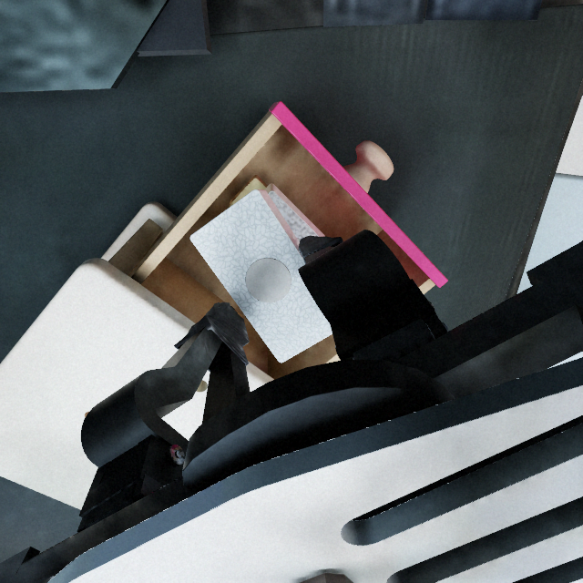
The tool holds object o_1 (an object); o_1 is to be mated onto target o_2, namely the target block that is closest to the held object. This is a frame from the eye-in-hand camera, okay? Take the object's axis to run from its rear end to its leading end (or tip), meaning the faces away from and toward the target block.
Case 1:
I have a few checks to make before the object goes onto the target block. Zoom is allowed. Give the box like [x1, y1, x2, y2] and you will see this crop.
[80, 120, 360, 400]
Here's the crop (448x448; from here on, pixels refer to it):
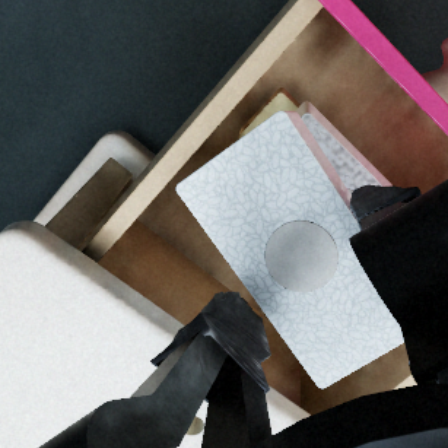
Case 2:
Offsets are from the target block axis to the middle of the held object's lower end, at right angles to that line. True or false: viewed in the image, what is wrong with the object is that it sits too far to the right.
False
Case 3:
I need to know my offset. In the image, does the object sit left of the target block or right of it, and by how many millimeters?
Left of it, 11 mm
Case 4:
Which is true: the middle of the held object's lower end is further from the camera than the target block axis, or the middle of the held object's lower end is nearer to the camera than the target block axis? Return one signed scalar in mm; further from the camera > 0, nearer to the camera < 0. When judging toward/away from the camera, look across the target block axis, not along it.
-6
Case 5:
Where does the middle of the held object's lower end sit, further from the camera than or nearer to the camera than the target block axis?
nearer
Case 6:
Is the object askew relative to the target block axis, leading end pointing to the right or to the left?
right
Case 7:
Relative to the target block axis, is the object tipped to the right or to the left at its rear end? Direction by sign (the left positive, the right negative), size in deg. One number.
6.8
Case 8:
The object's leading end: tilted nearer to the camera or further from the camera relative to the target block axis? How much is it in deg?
13.1° further
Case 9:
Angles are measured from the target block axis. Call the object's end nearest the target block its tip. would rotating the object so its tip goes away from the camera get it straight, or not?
no
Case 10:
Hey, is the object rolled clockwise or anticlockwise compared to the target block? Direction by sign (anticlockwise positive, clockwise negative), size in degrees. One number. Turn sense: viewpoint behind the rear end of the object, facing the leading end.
-10.8
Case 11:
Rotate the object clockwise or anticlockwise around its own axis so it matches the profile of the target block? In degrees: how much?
10.8° anticlockwise
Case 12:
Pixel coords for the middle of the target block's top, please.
(342, 216)
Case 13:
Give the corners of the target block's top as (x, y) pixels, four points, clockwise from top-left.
(307, 110), (442, 244), (371, 305), (234, 185)
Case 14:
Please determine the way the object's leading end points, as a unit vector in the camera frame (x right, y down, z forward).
[0.08, -0.26, 0.96]
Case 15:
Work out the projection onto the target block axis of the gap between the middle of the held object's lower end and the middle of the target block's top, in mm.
34
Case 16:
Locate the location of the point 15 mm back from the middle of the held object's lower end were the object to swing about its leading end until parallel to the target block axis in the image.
(312, 264)
